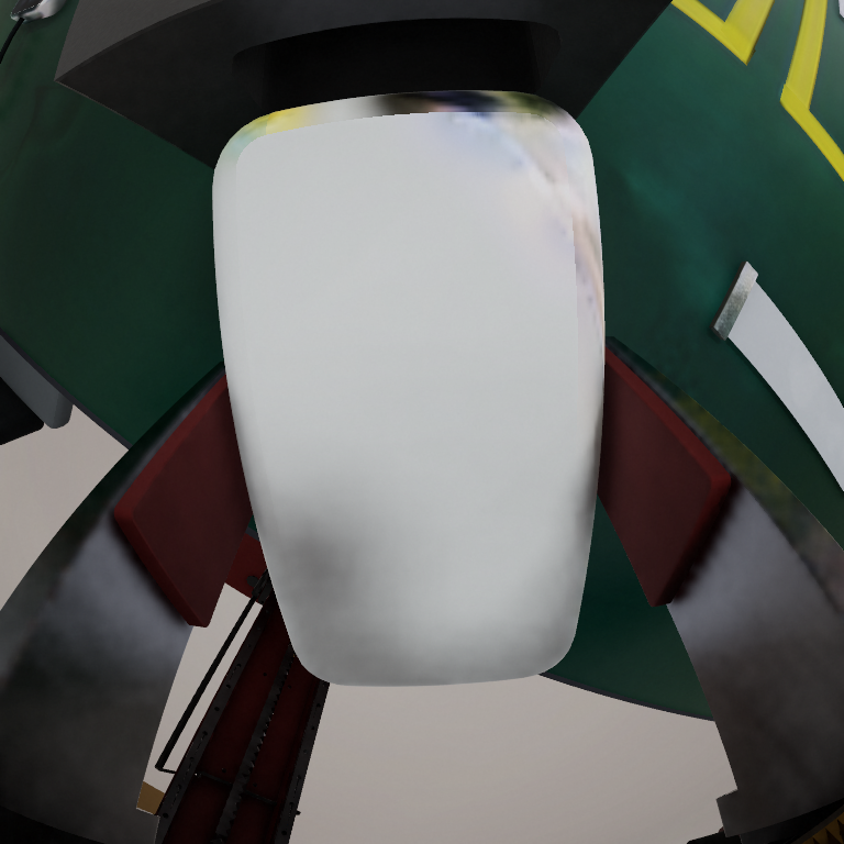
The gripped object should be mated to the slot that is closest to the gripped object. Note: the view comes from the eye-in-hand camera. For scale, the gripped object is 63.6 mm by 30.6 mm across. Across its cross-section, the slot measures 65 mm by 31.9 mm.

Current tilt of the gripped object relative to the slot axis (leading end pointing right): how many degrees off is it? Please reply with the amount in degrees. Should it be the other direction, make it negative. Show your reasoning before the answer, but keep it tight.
Leading end at (398, 118)
50 mm back along its center line: (416, 380)
If it were straight, that would be at (414, 381)
The difference has a component of 2.0 px right
At about 5.55 px/mm, that's 2.0 / 5.55 = 0.4 mm
Its back end leans asin(0.4 / 50) = 0° that way
Answer: 0
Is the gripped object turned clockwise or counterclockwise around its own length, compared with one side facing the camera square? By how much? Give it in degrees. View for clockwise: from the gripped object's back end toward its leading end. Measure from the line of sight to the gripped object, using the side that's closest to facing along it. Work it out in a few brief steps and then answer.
Across its leading end, its midline runs from (265, 138) to (534, 117)
Square to the camera, that would run from (264, 137) to (533, 119)
So it's rolled about 2° counterclockwise
Answer: counterclockwise, 2°
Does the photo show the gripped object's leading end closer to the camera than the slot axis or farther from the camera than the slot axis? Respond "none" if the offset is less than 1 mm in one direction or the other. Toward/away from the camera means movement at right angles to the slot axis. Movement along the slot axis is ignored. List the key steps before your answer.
Leading end at (398, 118), slot at (395, 66)
Gap along the axis ≈ 16.5 mm
Pushed straight in, it lands at (394, 52)
Its miss has a component of 13.7 px closer to the camera
Scale that way ≈ 2.6 px/mm
Offset = 13.7 / 2.6 = 5.3 mm
Answer: closer
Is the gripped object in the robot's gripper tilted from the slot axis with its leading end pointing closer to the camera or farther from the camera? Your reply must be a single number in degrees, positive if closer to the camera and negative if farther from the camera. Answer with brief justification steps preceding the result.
If it were straight, the gripped object would be seen about 62° from end-on
It's seen about 63° from end-on
Its back end leans 63 - 62 = 1° farther from the camera, so its leading end points closer to the camera
Answer: 1
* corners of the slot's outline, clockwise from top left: (215, 57), (571, 26), (534, 100), (271, 120)
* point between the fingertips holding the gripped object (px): (418, 406)
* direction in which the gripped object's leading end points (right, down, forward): [-0.07, -0.96, -0.27]
